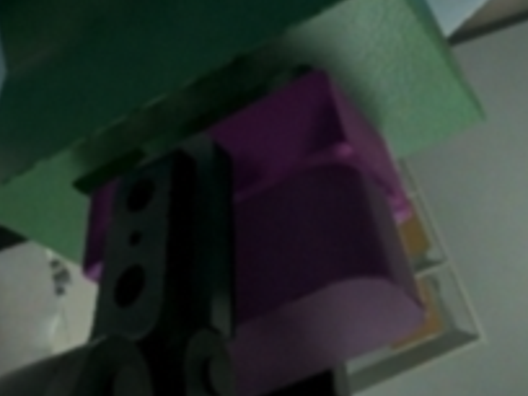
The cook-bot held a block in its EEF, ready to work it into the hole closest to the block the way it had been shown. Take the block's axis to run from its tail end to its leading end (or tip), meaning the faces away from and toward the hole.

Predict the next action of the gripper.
Shift the block 3 mm to the left and 1 mm further from the camera. Then slide it straight in.

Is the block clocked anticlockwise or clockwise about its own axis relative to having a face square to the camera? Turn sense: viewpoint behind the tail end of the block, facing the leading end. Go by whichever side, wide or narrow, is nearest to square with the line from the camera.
anticlockwise
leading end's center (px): (238, 168)
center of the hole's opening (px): (223, 163)
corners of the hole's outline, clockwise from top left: (67, 184), (306, 60), (378, 143), (159, 242)
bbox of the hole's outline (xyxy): [67, 60, 378, 242]
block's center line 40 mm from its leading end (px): (260, 354)
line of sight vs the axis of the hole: 54°
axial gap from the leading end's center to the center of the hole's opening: 2 mm
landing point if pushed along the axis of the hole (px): (237, 160)
